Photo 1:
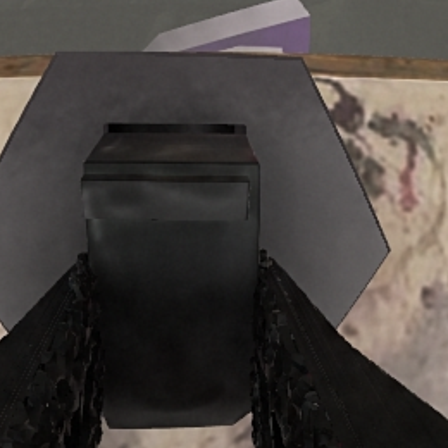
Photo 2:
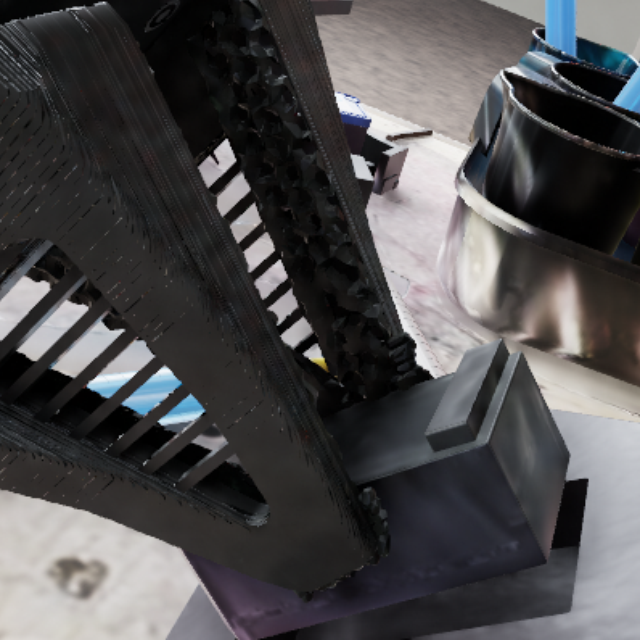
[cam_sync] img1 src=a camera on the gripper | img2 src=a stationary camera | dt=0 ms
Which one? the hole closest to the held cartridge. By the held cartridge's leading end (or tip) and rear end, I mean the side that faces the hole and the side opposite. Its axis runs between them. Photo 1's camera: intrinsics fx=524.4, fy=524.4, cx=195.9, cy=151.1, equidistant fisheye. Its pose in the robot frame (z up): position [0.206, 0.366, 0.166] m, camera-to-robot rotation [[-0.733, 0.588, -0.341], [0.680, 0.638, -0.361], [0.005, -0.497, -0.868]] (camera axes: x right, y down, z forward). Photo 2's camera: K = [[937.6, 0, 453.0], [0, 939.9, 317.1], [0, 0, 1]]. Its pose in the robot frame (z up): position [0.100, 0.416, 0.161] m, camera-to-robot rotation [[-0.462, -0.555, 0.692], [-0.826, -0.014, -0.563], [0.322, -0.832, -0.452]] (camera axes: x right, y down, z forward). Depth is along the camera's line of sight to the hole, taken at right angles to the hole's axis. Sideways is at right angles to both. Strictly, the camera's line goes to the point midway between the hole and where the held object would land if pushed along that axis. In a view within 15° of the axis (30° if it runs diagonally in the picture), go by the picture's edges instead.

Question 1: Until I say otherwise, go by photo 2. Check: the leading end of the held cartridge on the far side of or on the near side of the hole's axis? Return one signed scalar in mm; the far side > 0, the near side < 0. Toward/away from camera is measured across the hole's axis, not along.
0.0
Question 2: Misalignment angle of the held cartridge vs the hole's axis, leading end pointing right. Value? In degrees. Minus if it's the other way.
1
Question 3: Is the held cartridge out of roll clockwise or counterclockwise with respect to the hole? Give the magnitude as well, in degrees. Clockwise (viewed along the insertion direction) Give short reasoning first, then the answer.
Across its leading end, its midline runs from [251, 586] to [559, 508]
Matched to the hole, that would run from [252, 584] to [558, 510]
So it's rolled about 1° counterclockwise
Answer: Counterclockwise, 1 degree
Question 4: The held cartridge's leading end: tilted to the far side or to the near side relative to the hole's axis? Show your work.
If it were straight, the held cartridge would be seen about 56° from end-on
It's seen about 63° from end-on
Its rear end leans 63 - 56 = 7° to the far side, so its leading end points to the near side
Answer: Near side
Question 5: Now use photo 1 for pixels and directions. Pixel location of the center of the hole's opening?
[177, 259]
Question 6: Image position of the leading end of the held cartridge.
[179, 266]
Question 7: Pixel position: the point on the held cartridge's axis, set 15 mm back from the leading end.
[177, 304]
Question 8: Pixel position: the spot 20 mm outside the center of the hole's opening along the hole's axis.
[185, 300]
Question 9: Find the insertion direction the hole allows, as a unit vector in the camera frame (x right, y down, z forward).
[-0.10, -0.18, 0.98]
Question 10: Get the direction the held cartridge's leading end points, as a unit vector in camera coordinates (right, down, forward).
[-0.01, -0.26, 0.97]
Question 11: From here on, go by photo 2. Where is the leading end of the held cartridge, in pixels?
[394, 550]
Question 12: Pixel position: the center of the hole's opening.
[405, 569]
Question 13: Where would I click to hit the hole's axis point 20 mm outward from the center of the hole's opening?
[354, 471]
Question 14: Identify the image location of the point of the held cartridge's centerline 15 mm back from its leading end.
[351, 472]
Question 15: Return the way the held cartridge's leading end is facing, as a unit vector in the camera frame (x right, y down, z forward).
[0.42, 0.86, 0.29]
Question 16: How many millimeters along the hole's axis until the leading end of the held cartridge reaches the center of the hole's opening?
4.1 mm
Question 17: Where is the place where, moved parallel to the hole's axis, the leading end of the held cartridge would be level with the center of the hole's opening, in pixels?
[404, 569]
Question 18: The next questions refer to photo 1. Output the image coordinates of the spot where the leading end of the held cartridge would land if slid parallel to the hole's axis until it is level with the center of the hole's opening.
[177, 259]
